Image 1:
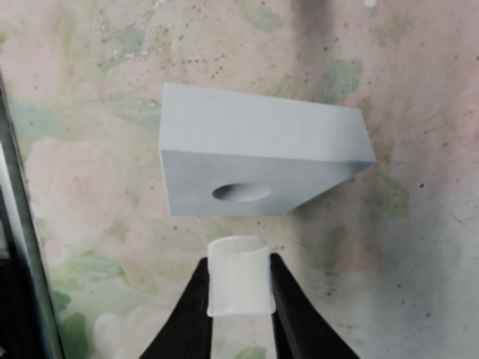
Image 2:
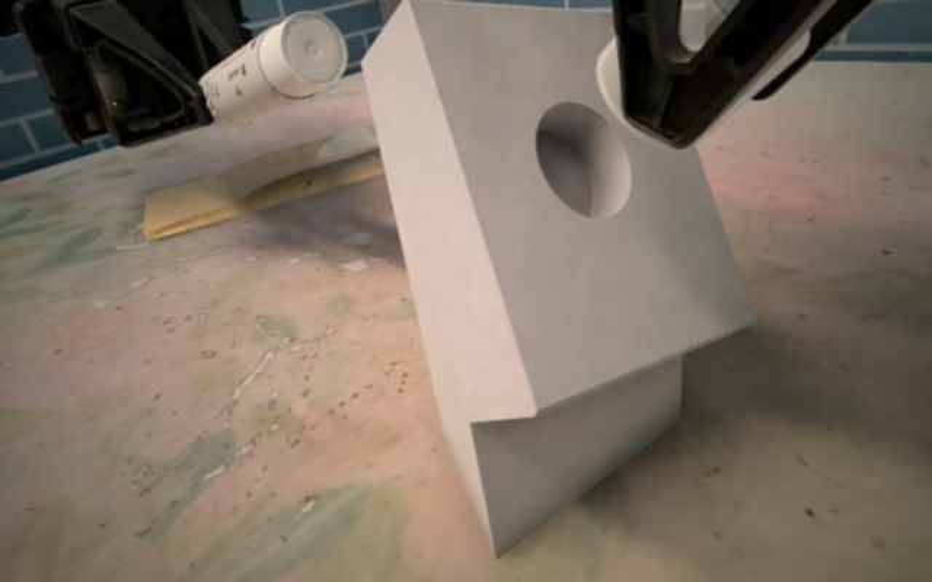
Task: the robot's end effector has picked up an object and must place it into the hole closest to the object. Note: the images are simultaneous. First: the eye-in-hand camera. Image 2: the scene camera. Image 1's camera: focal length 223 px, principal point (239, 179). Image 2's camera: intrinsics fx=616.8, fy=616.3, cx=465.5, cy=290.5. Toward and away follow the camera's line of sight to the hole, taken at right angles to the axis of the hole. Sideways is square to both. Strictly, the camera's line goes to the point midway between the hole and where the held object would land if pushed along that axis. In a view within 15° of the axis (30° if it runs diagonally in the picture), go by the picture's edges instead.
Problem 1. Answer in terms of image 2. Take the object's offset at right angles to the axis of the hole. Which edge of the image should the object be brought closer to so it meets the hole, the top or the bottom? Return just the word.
bottom

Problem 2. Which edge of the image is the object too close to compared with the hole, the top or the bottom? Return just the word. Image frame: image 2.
top

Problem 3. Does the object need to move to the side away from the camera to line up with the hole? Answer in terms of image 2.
Yes

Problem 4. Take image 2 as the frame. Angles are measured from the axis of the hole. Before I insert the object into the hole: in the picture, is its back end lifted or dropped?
Lifted

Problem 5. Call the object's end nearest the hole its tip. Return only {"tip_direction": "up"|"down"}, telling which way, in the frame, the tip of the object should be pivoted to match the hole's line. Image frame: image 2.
{"tip_direction": "up"}

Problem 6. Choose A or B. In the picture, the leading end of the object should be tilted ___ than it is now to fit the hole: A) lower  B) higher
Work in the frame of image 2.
B
